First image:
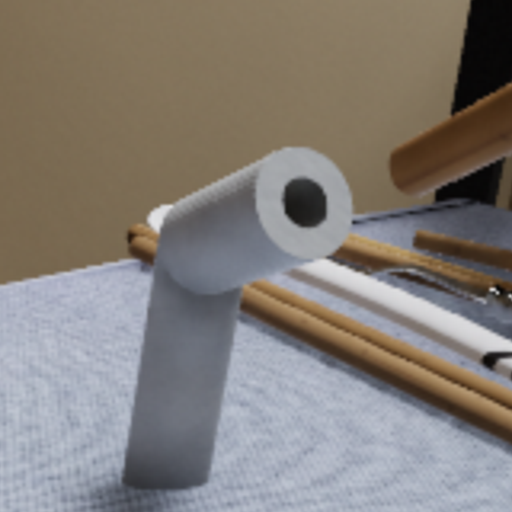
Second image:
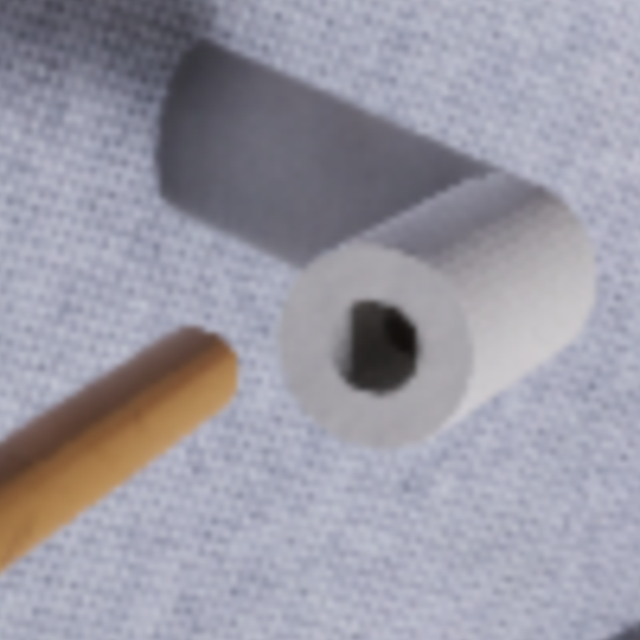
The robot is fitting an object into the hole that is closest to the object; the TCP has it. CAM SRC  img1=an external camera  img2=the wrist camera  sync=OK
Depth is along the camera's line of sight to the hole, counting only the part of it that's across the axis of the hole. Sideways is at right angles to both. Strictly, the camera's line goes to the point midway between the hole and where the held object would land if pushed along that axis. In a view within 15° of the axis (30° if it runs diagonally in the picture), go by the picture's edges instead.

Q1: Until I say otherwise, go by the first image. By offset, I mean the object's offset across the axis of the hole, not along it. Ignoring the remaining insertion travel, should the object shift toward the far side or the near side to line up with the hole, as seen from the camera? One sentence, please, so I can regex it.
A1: It should shift toward the far side.
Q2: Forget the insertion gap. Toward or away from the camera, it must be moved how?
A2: Away from the camera
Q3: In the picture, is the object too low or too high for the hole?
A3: It's too low in the picture.
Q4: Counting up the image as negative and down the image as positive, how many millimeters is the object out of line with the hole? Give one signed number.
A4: +1.4 mm
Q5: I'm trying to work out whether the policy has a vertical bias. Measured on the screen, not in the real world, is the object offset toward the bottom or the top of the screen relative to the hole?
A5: Bottom
